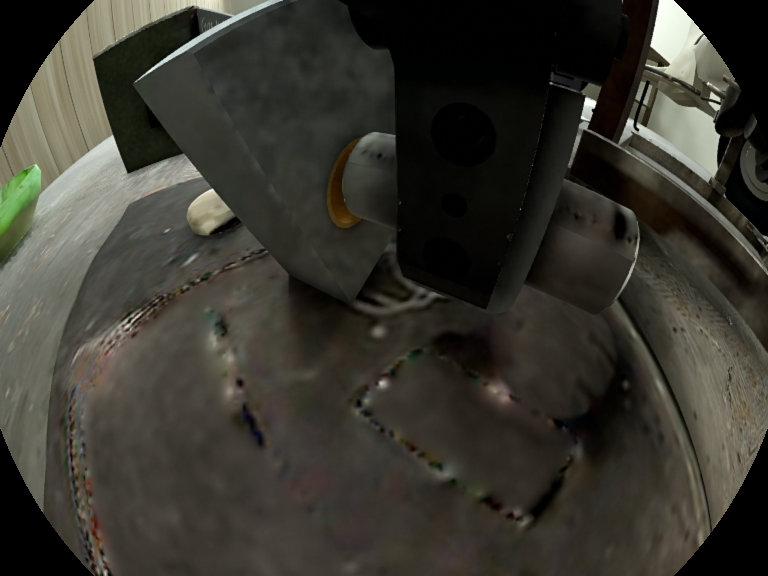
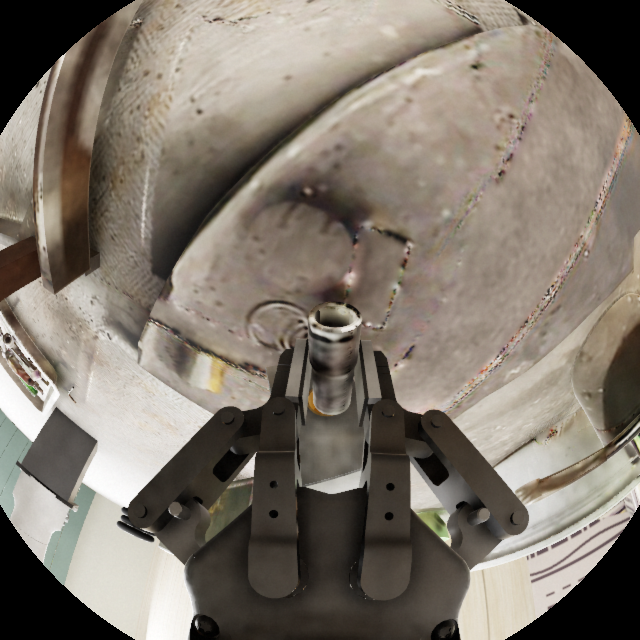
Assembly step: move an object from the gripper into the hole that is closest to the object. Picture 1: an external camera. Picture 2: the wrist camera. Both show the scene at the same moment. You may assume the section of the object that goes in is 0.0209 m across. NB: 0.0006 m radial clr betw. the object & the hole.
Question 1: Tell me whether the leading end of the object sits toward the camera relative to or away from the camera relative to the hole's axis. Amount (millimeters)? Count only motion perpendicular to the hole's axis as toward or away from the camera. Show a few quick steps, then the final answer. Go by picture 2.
Picture 2: leading end at (331,401), hole at (327,399)
Picture 1: leading end at (365,174), hole at (357,183)
Let g be the gap along the axis, d the offset away from picture 2's camera, and s the offset to the right in picture 2
s ≈ 2.7 mm
In picture 2 it looks -1.1 mm out along the axis: 0.63 g + 0.78 d - 0.01 s = -1.1
In picture 1 it looks -2.8 mm across the axis (down is positive): 0.84 d + 0.54 s = -2.8
Solving: g = 4.6 mm, d = -5.1 mm
=> toward, 5.1 mm
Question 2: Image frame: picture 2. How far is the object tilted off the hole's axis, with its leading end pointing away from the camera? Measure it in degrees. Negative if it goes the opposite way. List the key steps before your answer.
If it were straight, the object would be seen about 38° from end-on
It's seen about 37° from end-on
Its rear end leans 38 - 37 = 1° toward the camera, so its leading end points away from the camera
=> 1
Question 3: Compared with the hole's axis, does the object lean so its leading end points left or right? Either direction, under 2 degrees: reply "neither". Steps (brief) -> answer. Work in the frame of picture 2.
Leading end at (331,401)
50 mm back along its center line: (334,330)
If it were straight, that would be at (333,329)
The difference has a component of 1.1 px right
At about 2.29 px/mm, that's 1.1 / 2.29 = 0.5 mm
Its rear end leans asin(0.5 / 50) = 1° that way, so its leading end points left
=> neither
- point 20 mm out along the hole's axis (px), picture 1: (427,204)
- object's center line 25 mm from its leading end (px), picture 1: (467,202)
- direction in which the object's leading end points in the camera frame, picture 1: [-0.86, -0.38, 0.34]
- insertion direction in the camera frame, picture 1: [-0.87, -0.38, 0.32]
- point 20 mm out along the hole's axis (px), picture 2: (327,376)
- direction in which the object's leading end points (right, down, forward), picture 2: [0.01, 0.82, 0.57]
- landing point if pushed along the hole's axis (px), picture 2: (331,406)
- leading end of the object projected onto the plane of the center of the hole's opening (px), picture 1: (350,170)
